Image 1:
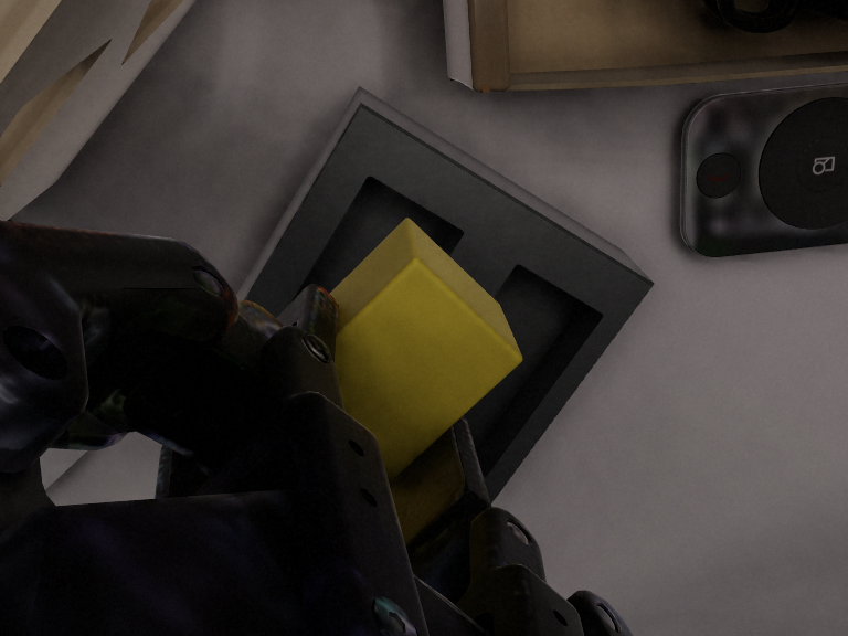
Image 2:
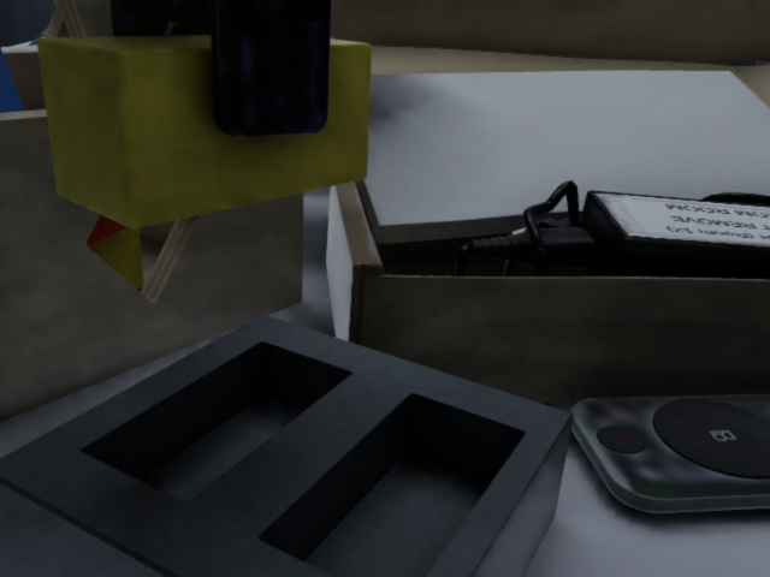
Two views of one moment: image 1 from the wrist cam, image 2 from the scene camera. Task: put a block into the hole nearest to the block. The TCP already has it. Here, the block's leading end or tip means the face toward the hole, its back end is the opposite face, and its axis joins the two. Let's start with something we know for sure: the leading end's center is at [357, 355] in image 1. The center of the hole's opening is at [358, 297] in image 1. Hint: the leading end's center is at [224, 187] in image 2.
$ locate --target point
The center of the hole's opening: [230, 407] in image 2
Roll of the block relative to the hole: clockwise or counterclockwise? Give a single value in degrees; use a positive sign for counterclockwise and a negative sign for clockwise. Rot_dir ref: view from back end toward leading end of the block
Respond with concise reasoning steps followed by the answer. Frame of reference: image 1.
Across its leading end, its midline runs from [309, 312] to [404, 396]
Matched to the hole, that would run from [300, 324] to [413, 385]
So it's rolled about 13° clockwise
Final answer: -13

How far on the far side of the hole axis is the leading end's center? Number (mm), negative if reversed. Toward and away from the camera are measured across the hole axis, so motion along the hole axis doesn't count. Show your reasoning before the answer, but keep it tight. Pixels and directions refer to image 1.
Image 1: leading end at [357, 355], hole at [358, 297]
Image 2: leading end at [224, 187], hole at [230, 407]
Let g be the gap along the axis, d the offset away from image 1's camera, and s the offset to the right in image 1
s ≈ -0.7 mm
In image 1 it looks 12.3 mm out along the axis: 0.35 g + 0.94 d = 12.3
In image 2 it looks 45.5 mm out along the axis: 0.84 g - 0.53 d - 0.09 s = 45.5
Solving: g = 50.5 mm, d = -5.7 mm
Final answer: -5.7

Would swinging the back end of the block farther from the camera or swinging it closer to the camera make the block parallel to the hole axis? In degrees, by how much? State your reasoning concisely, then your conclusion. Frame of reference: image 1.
If it were straight, the block would be seen about 24° from end-on
It's seen about 23° from end-on
Its back end leans 24 - 23 = 1° closer to the camera, so its leading end points farther from the camera
Final answer: 1° farther
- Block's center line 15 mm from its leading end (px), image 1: [358, 385]
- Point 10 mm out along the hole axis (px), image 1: [359, 310]
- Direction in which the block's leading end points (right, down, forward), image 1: [-0.07, -0.36, 0.93]
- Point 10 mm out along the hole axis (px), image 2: [229, 369]
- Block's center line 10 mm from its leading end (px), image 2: [222, 139]
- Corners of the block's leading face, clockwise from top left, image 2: [55, 195], [287, 157], [368, 179], [131, 230]
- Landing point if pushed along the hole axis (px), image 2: [231, 394]
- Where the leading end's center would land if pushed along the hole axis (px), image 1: [355, 277]
